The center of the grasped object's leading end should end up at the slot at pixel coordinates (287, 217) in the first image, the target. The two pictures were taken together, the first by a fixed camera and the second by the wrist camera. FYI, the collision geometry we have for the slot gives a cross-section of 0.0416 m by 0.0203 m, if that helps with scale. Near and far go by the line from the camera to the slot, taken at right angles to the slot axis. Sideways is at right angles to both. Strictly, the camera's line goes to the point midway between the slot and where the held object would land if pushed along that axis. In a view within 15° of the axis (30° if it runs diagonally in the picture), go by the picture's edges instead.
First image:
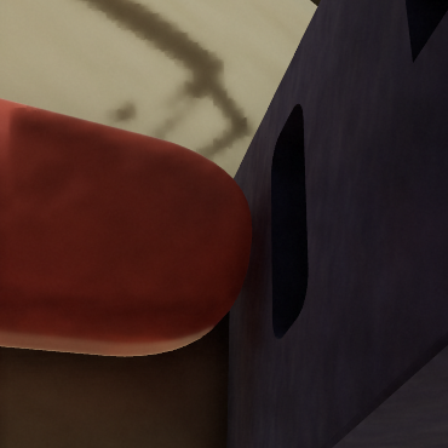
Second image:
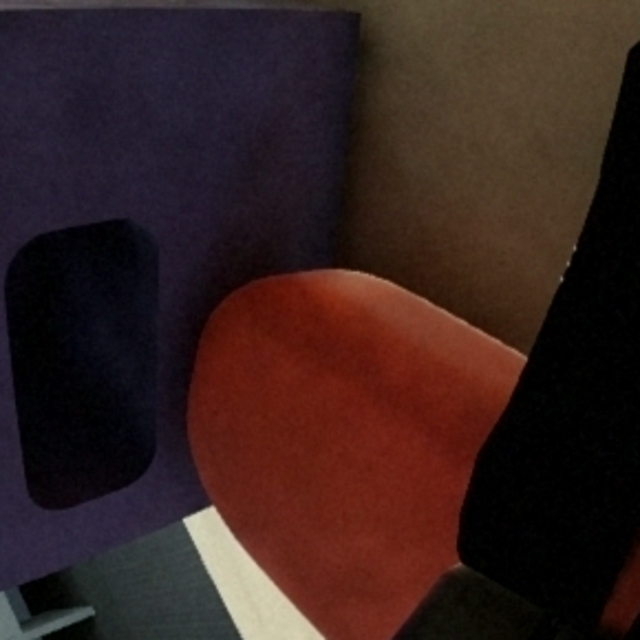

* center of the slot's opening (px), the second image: [89, 378]
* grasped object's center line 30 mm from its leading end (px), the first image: [77, 232]
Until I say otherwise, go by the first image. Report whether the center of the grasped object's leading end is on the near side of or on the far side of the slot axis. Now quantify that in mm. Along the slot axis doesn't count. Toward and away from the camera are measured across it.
far side, 19.7 mm
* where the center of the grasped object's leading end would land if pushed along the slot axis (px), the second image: [226, 346]
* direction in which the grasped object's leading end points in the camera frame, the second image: [-0.60, -0.36, 0.71]
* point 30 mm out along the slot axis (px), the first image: [107, 195]
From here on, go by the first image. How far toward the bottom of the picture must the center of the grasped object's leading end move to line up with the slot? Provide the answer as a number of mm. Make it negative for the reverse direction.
-9.1
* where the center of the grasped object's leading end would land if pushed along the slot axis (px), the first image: [254, 263]
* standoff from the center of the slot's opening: 2.7 mm
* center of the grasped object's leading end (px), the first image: [241, 261]
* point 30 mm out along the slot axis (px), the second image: [233, 524]
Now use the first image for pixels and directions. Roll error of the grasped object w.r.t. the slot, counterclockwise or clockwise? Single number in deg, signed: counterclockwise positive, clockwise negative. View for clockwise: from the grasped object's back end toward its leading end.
-7
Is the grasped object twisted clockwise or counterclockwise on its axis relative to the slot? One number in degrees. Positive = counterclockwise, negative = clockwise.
-7
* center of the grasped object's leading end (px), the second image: [237, 355]
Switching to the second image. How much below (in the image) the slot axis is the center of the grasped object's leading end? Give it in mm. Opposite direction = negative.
-15.5
